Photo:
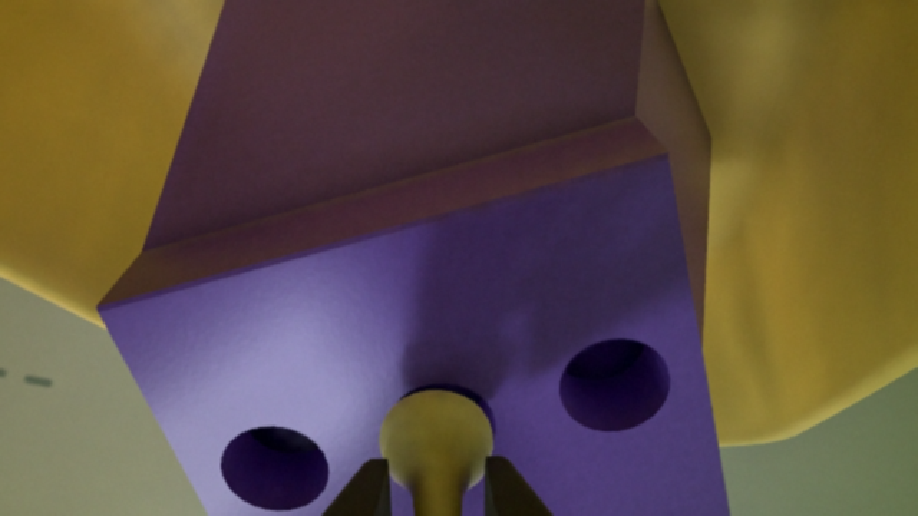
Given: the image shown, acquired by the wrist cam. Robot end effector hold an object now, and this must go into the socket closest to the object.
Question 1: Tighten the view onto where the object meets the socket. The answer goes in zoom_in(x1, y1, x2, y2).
zoom_in(270, 176, 610, 516)
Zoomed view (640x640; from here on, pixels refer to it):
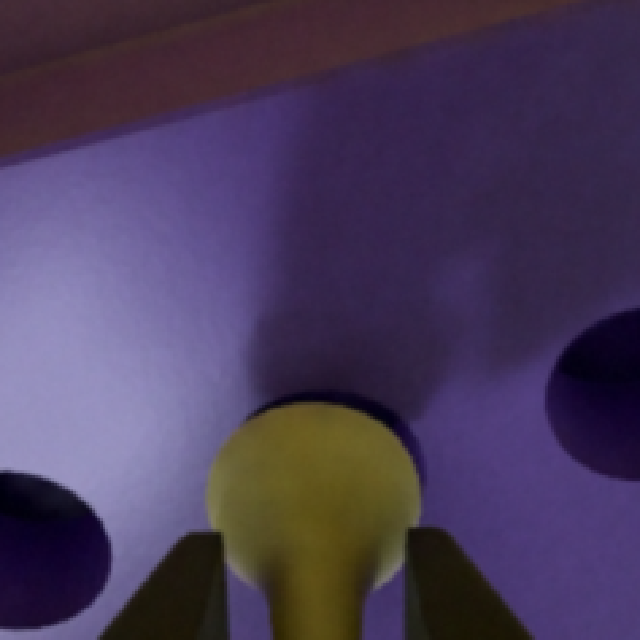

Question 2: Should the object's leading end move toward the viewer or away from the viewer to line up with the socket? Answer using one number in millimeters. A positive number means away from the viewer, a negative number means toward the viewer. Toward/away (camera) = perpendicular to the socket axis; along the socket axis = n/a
+5.6

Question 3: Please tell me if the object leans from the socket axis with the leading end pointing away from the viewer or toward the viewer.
Toward

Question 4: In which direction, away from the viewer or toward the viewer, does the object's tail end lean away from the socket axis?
Away
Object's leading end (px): (313, 484)
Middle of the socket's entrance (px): (323, 476)
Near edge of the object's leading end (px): (312, 400)
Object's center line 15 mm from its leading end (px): (313, 621)
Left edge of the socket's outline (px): (220, 477)
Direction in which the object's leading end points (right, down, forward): [-0.03, -0.47, 0.88]

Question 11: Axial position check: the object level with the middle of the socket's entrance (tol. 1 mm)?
No
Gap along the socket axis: 8.6 mm
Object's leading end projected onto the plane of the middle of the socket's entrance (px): (313, 424)
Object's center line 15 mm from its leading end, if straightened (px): (313, 612)
